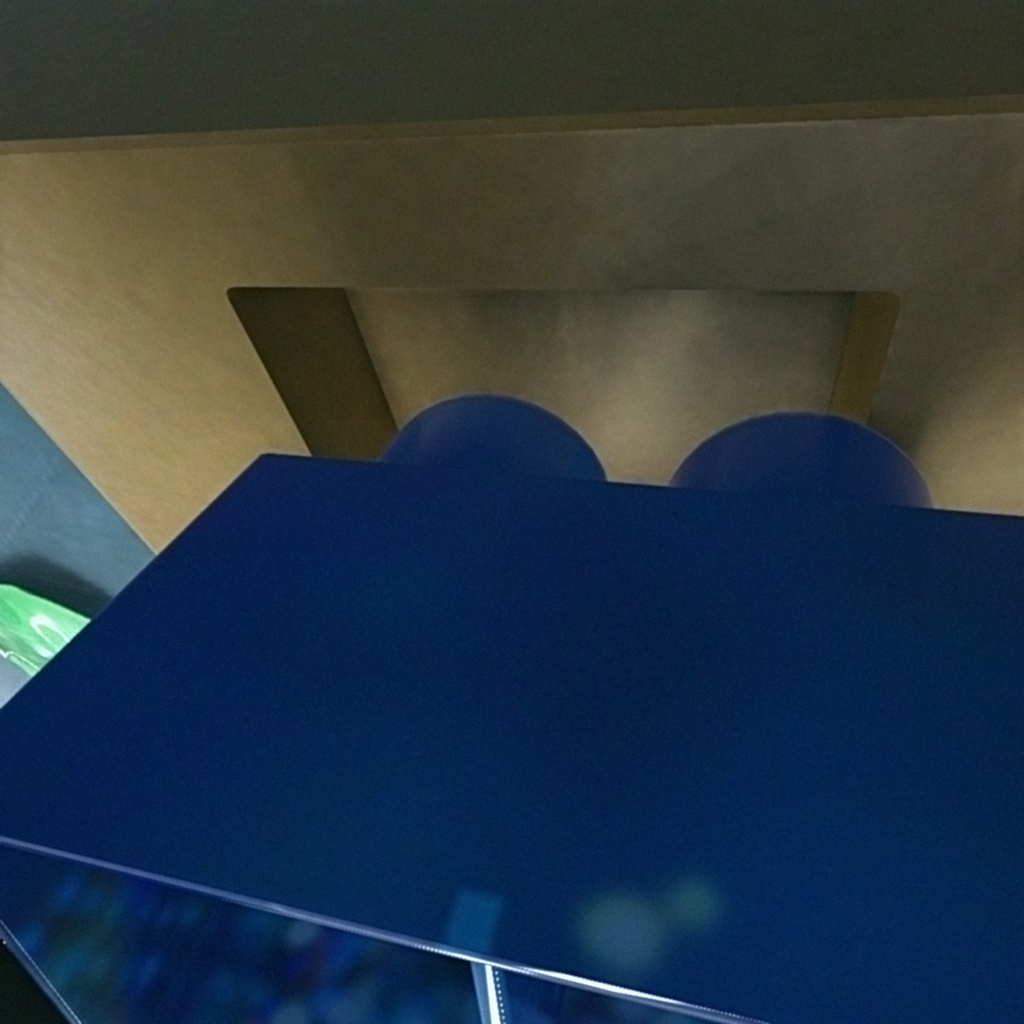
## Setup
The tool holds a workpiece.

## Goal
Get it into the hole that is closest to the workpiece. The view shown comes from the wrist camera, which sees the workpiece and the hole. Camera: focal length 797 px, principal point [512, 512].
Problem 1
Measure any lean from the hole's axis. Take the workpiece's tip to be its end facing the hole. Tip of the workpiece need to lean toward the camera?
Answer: Yes
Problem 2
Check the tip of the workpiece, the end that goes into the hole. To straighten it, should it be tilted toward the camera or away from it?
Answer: Toward the camera
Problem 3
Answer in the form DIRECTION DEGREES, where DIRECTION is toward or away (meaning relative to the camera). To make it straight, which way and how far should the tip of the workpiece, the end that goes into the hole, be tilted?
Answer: toward 19
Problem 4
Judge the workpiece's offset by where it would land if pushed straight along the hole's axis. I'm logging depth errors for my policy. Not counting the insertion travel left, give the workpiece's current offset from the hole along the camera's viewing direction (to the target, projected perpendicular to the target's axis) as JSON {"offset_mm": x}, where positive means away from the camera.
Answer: {"offset_mm": 3.5}
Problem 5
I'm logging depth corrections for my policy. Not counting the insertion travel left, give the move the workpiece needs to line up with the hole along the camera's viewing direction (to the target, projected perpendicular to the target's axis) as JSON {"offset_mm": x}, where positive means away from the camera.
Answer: {"offset_mm": -3.5}
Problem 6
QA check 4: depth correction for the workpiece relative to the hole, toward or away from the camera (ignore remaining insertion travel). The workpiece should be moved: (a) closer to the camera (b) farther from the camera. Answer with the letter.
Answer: a
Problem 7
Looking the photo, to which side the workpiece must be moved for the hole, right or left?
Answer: Left
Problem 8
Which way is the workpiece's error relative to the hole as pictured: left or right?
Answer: Right
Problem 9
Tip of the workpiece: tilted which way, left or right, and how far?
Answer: 4° to the right
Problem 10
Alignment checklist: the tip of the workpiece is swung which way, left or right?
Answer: right
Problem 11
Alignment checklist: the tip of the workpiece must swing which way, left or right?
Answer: left
